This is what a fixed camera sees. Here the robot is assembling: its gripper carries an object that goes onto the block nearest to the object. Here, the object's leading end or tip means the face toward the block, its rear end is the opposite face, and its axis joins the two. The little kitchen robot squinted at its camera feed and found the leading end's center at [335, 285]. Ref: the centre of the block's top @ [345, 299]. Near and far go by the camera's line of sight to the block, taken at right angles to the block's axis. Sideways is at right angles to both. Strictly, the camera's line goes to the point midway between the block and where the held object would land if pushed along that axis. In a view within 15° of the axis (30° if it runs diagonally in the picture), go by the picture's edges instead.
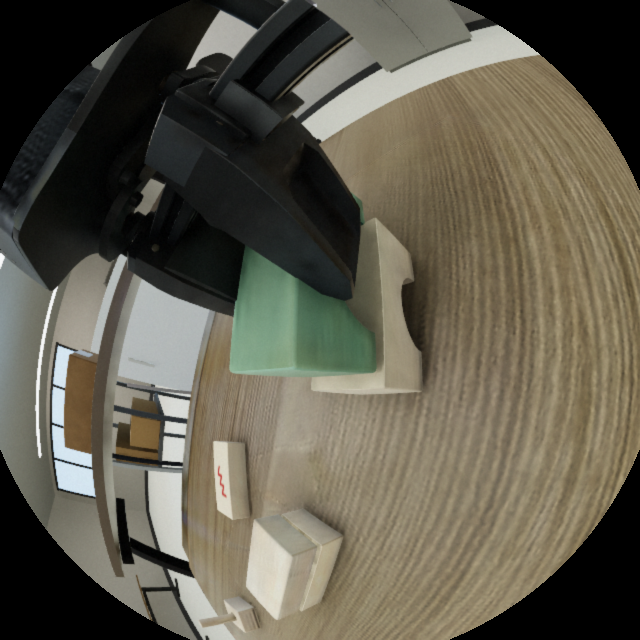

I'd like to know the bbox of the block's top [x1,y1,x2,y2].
[309, 215, 385, 391]
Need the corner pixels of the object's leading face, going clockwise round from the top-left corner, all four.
[308, 234], [363, 200], [378, 372], [305, 377]
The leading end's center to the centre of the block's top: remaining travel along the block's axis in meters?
0.004 m
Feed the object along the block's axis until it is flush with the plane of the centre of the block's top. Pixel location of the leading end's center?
[342, 289]
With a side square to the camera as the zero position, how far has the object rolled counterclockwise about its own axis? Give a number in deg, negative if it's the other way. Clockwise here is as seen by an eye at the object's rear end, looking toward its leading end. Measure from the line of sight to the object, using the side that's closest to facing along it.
+35
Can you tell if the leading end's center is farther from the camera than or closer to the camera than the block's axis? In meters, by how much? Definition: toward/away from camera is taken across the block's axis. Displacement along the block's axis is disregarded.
0.004 m farther
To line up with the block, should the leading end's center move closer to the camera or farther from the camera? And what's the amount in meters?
0.004 m closer
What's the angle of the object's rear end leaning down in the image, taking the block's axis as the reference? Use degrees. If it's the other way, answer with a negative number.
+4
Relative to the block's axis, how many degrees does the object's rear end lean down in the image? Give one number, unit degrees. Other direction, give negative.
+4
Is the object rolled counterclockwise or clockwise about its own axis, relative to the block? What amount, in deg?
0°
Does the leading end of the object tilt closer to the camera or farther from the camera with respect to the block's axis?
Farther
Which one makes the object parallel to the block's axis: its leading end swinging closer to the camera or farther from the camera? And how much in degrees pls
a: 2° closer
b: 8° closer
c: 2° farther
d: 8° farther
a
